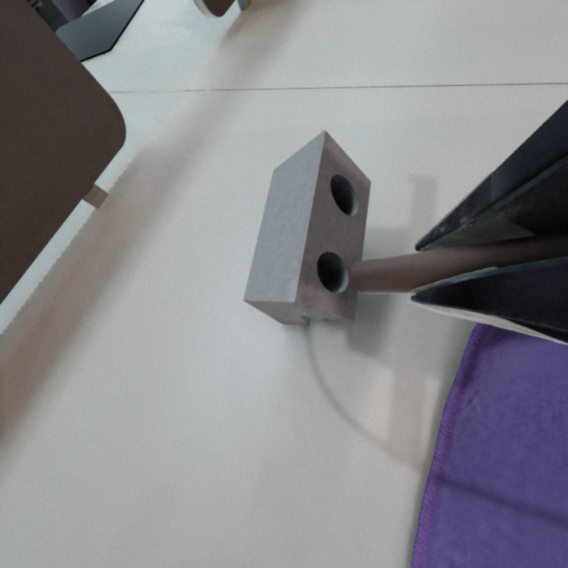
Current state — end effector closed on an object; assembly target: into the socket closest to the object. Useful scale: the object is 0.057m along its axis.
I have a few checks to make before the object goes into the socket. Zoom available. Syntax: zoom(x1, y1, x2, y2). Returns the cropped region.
zoom(238, 60, 568, 390)
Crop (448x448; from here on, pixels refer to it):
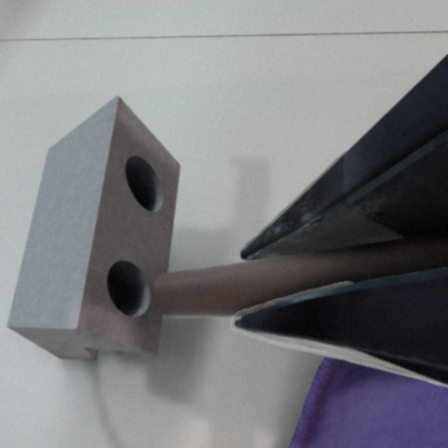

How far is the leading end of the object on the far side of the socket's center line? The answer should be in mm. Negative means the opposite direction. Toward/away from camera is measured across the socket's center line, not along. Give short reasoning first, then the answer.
Leading end at (167, 295), socket at (130, 289)
Gap along the axis ≈ 6.0 mm
Pushed straight in, it lands at (149, 297)
Its miss has a component of 18.7 px farther from the camera
Scale that way ≈ 2.05 px/mm
Offset = 18.7 / 2.05 = 9.1 mm
So: +9.1

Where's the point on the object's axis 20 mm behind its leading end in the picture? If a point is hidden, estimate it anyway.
(246, 290)

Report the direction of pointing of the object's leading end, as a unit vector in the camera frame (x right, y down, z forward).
[-0.62, 0.04, 0.79]

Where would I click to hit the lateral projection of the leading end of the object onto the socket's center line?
(148, 287)

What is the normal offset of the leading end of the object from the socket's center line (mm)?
9.6
